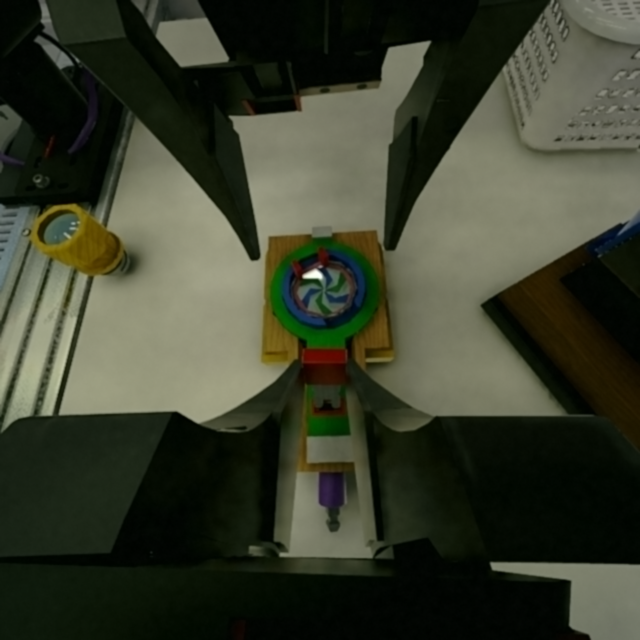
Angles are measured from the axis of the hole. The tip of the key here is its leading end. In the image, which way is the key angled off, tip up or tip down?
Tip down
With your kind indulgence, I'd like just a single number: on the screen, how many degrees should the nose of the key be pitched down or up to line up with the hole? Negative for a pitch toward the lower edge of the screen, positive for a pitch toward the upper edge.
+27°
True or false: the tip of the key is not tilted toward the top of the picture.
True
